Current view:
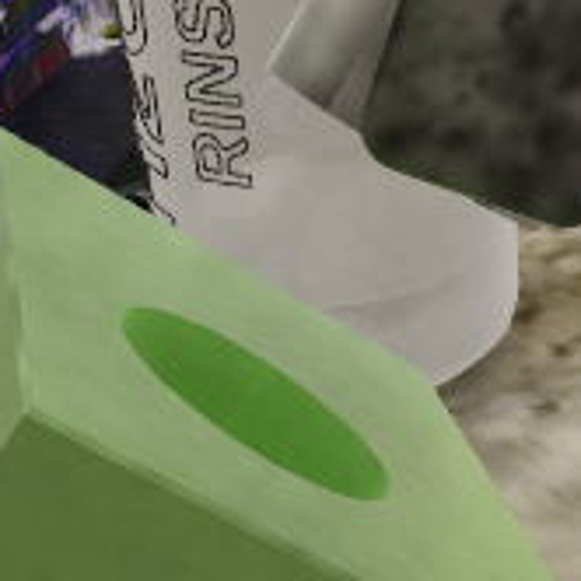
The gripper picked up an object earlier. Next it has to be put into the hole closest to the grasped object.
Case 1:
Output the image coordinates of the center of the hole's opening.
(257, 400)
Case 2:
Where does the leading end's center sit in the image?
(403, 147)
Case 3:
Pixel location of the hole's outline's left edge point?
(124, 310)
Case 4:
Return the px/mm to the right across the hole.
9.9
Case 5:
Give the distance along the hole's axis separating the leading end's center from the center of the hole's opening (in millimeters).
29.3
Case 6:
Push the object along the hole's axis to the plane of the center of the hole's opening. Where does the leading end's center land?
(236, 393)
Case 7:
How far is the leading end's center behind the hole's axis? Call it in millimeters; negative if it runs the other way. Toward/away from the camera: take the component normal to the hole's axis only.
-2.0
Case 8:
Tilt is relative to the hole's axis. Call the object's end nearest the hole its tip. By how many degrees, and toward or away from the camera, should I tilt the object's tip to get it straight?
2 degrees, away from the camera.
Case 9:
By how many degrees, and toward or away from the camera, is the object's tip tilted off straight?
2 degrees, toward the camera.
